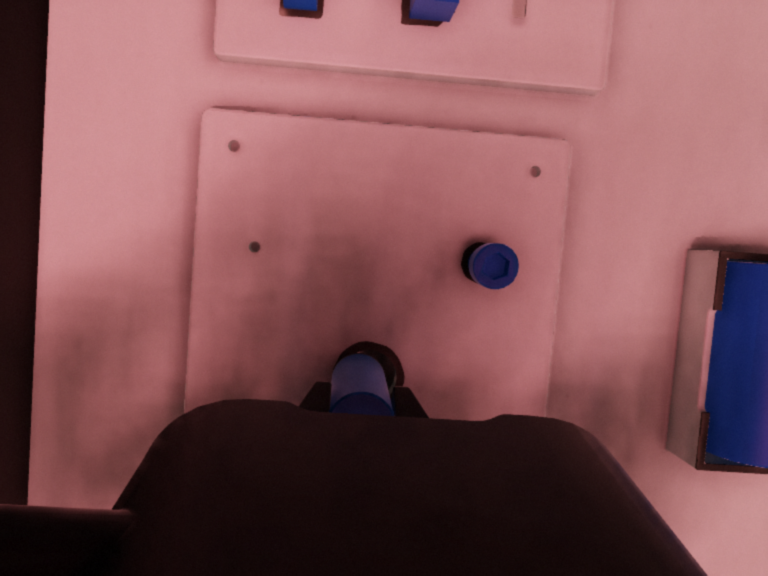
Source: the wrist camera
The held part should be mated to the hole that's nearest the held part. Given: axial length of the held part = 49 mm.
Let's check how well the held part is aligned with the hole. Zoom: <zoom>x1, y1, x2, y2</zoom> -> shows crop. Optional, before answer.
<zoom>280, 300, 420, 440</zoom>
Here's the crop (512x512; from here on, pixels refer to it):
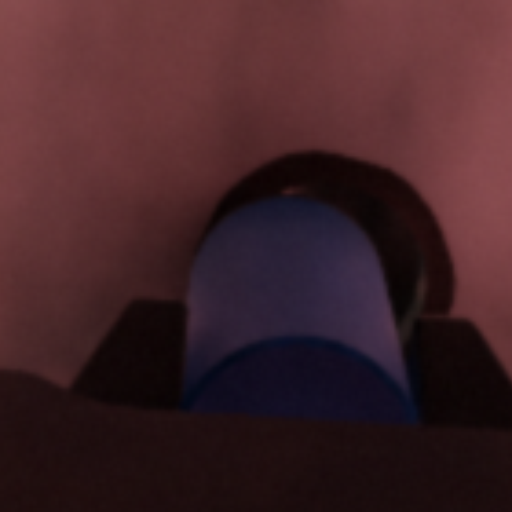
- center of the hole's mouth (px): (324, 284)
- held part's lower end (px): (286, 287)
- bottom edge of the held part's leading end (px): (286, 382)
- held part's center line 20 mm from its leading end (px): (289, 346)
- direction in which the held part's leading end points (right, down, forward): [-0.05, -0.09, 1.00]
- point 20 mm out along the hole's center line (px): (332, 338)

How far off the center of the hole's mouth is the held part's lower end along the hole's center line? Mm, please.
Unclear when looking along the axis: about 0 to 15 mm. A side view would settle it.
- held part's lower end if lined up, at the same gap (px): (324, 287)
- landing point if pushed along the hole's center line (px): (286, 284)

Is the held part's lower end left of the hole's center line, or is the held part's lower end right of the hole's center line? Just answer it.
left

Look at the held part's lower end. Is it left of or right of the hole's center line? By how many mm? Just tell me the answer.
3.1 mm left

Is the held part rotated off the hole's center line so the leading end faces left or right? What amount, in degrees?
0 deg
